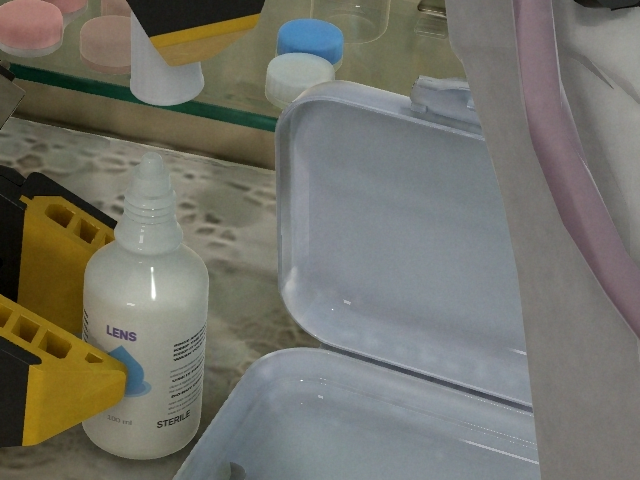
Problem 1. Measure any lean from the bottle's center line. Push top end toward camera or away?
away

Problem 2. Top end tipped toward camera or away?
toward

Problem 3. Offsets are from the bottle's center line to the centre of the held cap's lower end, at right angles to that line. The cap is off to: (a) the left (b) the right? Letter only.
b

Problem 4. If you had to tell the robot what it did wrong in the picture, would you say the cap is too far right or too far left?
I'd say it's too far right.

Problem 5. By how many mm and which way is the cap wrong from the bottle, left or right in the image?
4.2 mm right

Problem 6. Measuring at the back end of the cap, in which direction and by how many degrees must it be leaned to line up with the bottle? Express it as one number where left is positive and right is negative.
-5°
